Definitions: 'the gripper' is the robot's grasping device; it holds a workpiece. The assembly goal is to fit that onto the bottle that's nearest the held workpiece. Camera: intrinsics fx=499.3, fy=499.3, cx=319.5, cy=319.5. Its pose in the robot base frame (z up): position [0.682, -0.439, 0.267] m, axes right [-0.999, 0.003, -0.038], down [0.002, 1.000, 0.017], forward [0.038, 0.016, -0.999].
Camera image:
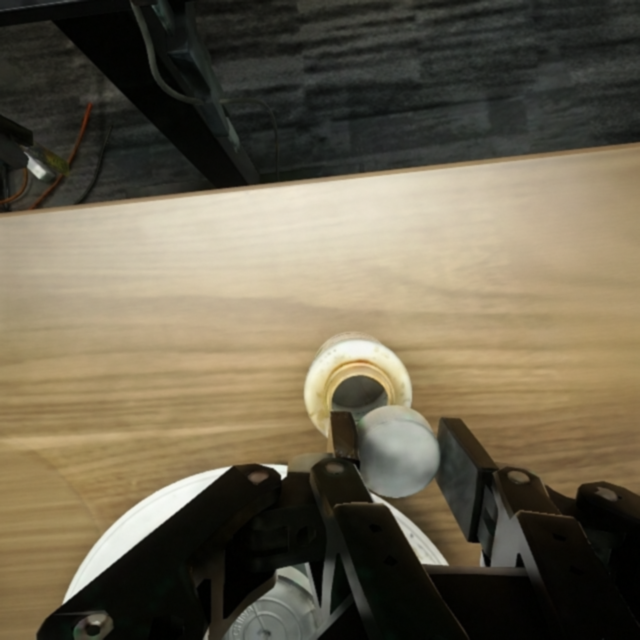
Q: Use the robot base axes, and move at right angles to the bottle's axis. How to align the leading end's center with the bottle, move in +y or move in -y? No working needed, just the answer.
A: -y

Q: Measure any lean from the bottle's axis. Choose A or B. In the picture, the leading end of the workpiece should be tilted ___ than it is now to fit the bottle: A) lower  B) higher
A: A

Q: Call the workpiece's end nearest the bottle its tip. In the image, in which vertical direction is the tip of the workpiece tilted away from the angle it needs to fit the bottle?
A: Up

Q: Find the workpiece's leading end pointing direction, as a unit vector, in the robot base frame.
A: [0.08, -0.19, -0.98]

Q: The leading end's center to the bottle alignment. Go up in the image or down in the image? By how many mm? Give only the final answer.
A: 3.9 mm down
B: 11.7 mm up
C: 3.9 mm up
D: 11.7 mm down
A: B

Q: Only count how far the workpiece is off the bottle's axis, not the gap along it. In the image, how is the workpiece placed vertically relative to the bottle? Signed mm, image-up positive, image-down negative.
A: -11.7 mm

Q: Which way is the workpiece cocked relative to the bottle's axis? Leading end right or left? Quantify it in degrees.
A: Left, 5°

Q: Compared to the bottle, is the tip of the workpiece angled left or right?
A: Left.

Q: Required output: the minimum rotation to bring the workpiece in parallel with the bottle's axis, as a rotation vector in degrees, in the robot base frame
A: [11, 5, 0]

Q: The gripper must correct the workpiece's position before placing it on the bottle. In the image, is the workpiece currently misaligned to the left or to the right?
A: To the right

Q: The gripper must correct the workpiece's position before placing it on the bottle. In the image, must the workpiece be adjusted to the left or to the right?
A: To the left
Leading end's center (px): (391, 443)
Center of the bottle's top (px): (360, 404)
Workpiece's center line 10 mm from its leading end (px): (397, 458)
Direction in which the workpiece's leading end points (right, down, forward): [-0.04, -0.20, 0.98]
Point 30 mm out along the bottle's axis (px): (364, 423)

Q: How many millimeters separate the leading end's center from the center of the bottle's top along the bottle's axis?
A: Can't tell exactly when looking along the axis: probably 0 to 16 mm. A side view would settle it.
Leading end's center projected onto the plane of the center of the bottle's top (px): (389, 438)
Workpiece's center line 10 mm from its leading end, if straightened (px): (395, 452)
